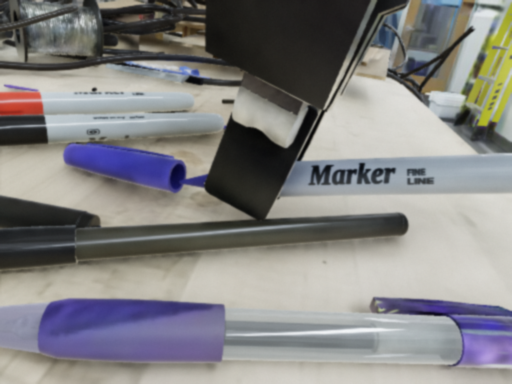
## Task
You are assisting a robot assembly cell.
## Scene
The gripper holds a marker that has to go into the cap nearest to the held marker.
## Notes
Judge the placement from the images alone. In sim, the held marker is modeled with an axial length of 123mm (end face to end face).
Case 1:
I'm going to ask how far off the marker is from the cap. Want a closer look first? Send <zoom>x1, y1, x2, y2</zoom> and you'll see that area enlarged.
<zoom>110, 140, 210, 240</zoom>
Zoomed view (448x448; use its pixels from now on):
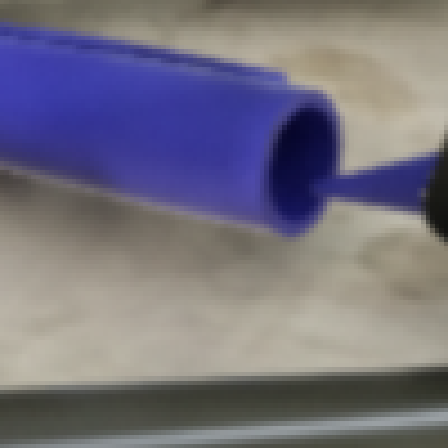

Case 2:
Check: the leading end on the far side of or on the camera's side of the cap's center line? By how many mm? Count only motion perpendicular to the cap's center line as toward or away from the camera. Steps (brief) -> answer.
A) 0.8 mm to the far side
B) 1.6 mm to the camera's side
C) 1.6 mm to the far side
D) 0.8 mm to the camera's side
Leading end at (312, 189), cap at (302, 163)
Gap along the axis ≈ 2.3 mm
Pushed straight in, it lands at (287, 183)
Its miss has a component of 10.9 px towards the camera
Scale that way ≈ 6.78 px/mm
Offset = 10.9 / 6.78 = 1.6 mm
Answer: B

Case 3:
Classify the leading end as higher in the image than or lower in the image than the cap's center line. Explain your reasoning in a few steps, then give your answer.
Leading end at (312, 189), cap at (302, 163)
Gap along the axis ≈ 2.3 mm
Pushed straight in, it lands at (287, 183)
Its miss has a component of 22.8 px down in the image
Scale that way ≈ 12.85 px/mm
Offset = 22.8 / 12.85 = 1.8 mm
Answer: lower

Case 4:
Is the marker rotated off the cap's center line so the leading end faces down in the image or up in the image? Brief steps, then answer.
Leading end at (312, 189)
10 mm back along its center line: (429, 185)
If it were straight, that would be at (427, 213)
The difference has a component of 27.1 px up in the image
At about 13.32 px/mm, that's 27.1 / 13.32 = 2.0 mm
Its back end leans asin(2.0 / 10) = 12° that way, so its leading end points down in the image
Answer: down

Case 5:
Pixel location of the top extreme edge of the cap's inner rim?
(315, 104)

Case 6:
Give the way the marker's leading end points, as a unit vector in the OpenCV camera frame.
[-0.94, 0.02, 0.33]
